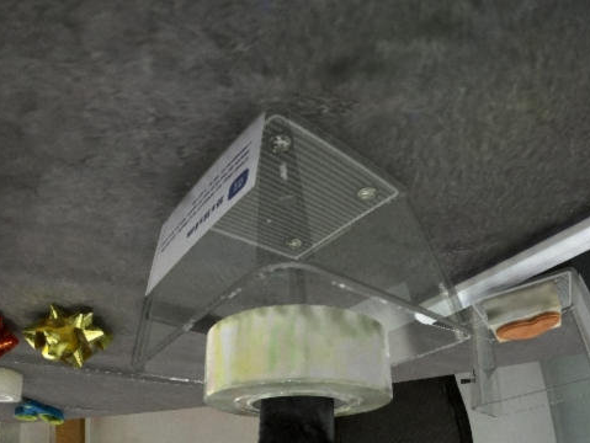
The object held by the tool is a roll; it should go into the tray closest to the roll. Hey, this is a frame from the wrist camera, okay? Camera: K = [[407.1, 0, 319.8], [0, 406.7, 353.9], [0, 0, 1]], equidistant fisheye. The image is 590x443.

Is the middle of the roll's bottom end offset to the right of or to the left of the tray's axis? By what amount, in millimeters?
left, 1 mm
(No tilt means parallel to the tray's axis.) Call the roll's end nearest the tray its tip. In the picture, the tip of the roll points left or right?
right
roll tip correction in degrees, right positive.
-4
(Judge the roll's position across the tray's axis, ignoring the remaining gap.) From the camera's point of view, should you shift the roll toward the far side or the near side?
The far side
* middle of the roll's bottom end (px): [297, 341]
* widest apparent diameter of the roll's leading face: 181 px
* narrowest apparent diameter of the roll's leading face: 64 px
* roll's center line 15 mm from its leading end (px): [298, 390]
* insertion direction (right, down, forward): [-0.11, -0.95, 0.30]
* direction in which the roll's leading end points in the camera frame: [-0.03, -0.95, 0.31]
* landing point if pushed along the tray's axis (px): [295, 324]
